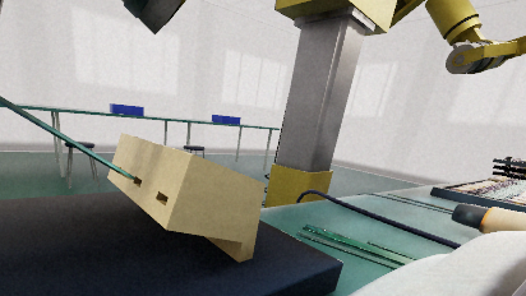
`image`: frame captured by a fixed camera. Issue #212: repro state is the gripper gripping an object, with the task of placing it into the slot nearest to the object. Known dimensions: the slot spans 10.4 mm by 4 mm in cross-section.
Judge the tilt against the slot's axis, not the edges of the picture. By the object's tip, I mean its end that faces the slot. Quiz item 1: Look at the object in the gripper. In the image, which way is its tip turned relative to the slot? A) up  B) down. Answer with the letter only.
B
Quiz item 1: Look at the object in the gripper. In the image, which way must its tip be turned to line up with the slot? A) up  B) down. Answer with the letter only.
A
